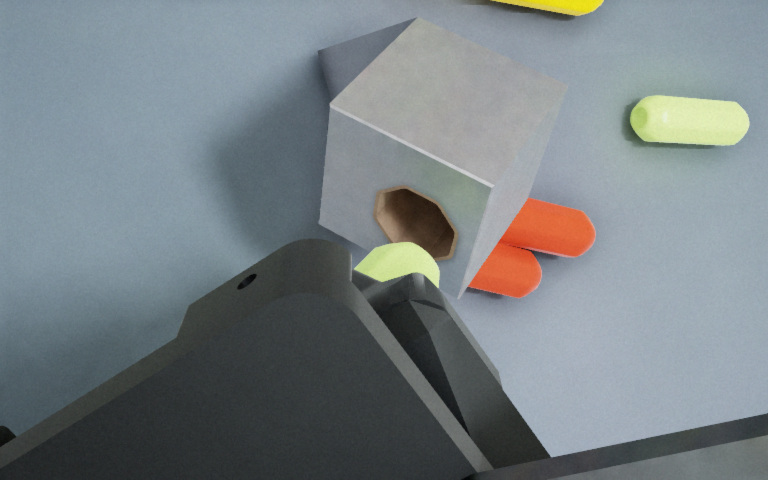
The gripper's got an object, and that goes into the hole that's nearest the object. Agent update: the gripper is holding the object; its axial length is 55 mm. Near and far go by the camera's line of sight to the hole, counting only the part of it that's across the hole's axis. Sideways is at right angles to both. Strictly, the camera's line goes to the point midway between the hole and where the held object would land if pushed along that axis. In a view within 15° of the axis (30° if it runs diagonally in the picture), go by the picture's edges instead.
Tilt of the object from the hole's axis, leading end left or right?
right
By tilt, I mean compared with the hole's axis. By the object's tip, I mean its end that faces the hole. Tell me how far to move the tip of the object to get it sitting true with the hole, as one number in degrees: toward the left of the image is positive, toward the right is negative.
6°
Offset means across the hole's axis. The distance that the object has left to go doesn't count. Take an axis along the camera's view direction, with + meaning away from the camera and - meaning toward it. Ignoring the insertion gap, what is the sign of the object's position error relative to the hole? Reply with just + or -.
-
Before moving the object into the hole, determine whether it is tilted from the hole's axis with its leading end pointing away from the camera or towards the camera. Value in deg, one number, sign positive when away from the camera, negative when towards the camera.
-13
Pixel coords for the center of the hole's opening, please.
(414, 225)
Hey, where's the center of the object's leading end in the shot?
(421, 259)
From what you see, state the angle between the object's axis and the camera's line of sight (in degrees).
65°
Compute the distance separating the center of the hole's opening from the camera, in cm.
21.7 cm
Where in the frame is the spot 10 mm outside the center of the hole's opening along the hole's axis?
(394, 250)
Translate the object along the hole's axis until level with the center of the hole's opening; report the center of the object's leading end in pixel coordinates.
(447, 224)
